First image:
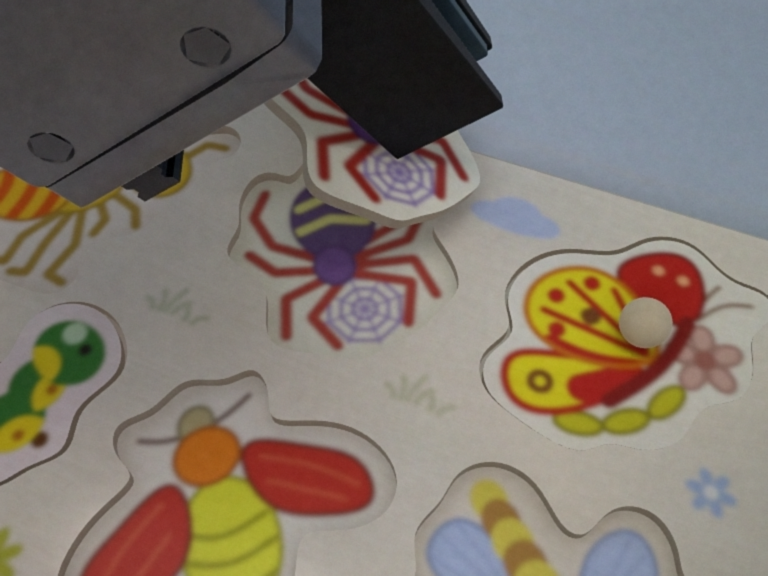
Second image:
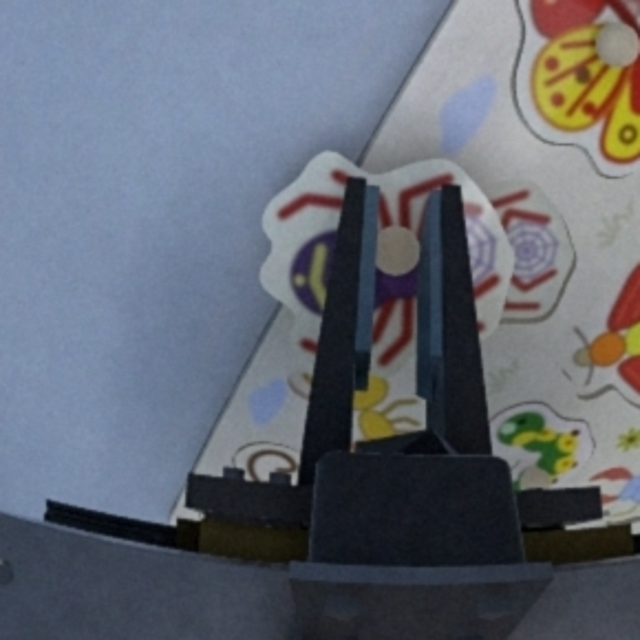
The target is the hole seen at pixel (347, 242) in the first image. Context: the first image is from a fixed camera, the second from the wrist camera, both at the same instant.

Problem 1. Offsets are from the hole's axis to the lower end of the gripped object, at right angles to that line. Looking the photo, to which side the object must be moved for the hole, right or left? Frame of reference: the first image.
Left
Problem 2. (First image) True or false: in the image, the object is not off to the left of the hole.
True
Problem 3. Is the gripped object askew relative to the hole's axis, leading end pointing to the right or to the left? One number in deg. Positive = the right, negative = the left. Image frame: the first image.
-23
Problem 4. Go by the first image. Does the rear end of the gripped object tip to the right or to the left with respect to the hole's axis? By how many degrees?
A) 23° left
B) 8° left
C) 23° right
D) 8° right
C
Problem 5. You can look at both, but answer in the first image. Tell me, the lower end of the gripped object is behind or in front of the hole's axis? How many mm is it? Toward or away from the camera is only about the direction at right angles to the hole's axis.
26 mm behind
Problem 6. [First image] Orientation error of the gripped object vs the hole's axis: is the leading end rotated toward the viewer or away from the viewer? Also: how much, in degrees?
1° toward
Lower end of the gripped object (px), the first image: [374, 122]
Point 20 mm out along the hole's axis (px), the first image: [344, 194]
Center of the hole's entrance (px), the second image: [467, 264]
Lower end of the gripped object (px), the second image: [385, 263]
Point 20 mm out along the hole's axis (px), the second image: [477, 298]
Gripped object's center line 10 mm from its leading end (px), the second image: [386, 266]
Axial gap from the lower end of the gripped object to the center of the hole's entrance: 18 mm
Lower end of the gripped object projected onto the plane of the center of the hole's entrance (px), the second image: [384, 234]
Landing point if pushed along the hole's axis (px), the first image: [374, 167]
